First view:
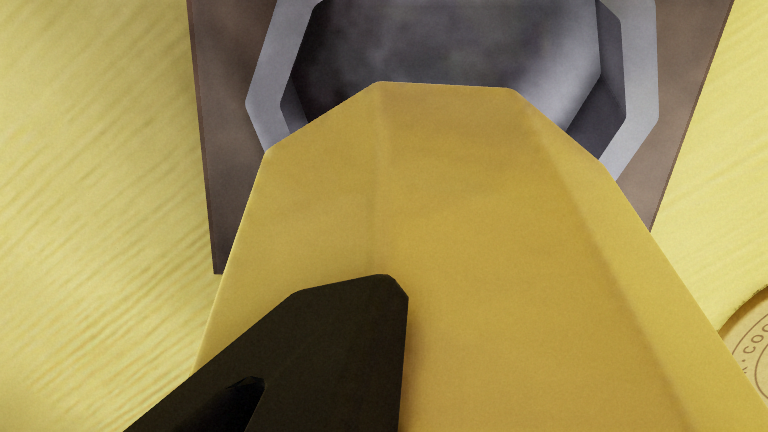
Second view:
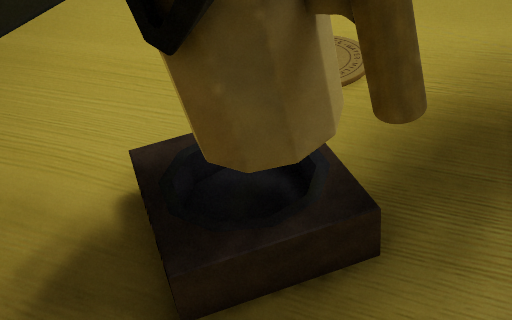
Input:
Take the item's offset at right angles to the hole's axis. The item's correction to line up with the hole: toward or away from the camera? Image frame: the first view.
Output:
Toward
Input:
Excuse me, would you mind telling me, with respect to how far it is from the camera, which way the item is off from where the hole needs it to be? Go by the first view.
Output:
Too far from the camera
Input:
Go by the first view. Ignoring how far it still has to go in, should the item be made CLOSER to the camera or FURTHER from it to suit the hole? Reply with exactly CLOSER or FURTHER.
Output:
CLOSER
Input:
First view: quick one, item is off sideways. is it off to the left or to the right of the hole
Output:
to the left
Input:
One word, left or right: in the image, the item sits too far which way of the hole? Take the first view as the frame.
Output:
left
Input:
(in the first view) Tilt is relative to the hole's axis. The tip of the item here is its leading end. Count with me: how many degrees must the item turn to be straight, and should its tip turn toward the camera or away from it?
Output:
9 degrees, toward the camera.
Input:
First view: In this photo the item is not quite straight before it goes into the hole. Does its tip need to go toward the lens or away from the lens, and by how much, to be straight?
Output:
Toward the lens, 9°
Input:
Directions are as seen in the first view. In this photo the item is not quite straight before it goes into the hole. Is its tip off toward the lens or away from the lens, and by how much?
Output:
Away from the lens, 9°
